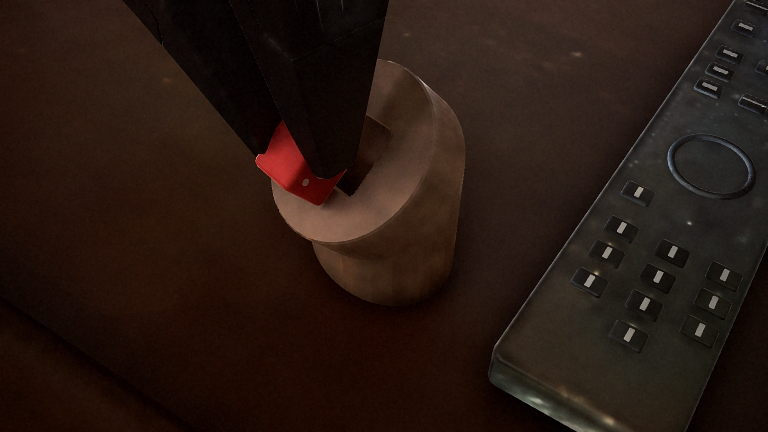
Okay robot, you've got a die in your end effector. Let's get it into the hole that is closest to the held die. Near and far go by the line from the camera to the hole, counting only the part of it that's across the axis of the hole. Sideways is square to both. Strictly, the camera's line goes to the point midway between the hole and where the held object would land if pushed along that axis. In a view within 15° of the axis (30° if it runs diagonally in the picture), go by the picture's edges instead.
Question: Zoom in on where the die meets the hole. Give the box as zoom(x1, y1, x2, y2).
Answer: zoom(200, 60, 480, 340)
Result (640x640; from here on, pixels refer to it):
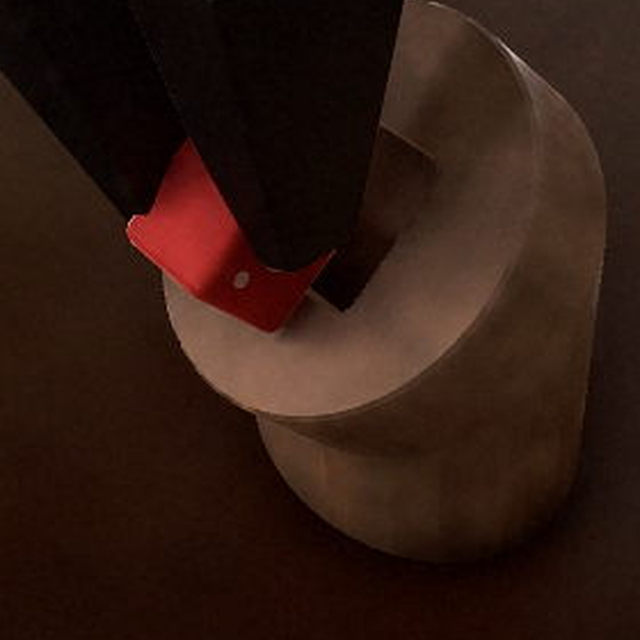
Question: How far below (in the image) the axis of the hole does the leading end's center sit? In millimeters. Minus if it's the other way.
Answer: 7.8
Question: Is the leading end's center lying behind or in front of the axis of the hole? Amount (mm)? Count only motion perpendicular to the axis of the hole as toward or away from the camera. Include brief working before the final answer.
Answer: Leading end at (277, 253), hole at (336, 202)
Gap along the axis ≈ 0.7 mm
Pushed straight in, it lands at (281, 256)
Its miss has a component of 19.3 px away from the viewer
Scale that way ≈ 7.18 px/mm
Offset = 19.3 / 7.18 = 2.7 mm
Final answer: behind, 2.7 mm
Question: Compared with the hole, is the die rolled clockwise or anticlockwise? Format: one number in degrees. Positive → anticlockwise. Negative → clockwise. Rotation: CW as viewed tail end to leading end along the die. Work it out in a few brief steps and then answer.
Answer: Across its leading end, its midline runs from (239, 308) to (315, 198)
Matched to the hole, that would run from (240, 309) to (314, 197)
So it's rolled about 2° clockwise
Final answer: -2
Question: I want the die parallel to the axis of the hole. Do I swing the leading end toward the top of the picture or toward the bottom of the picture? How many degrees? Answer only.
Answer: 0 deg
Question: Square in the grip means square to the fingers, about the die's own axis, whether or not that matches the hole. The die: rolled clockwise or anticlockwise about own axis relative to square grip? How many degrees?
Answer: clockwise, 20 deg
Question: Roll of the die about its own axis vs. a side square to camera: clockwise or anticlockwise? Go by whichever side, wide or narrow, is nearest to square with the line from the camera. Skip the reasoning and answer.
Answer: clockwise
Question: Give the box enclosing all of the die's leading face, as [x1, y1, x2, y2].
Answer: [201, 168, 356, 342]
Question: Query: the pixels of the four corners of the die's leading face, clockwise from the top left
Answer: (276, 168), (356, 230), (277, 342), (201, 276)
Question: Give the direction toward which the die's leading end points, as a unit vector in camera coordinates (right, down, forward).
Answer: [0.52, 0.28, 0.81]
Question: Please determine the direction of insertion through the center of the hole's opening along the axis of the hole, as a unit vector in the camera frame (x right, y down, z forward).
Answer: [0.52, 0.29, 0.80]
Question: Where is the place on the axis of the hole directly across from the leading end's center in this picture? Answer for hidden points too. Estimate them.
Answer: (332, 199)
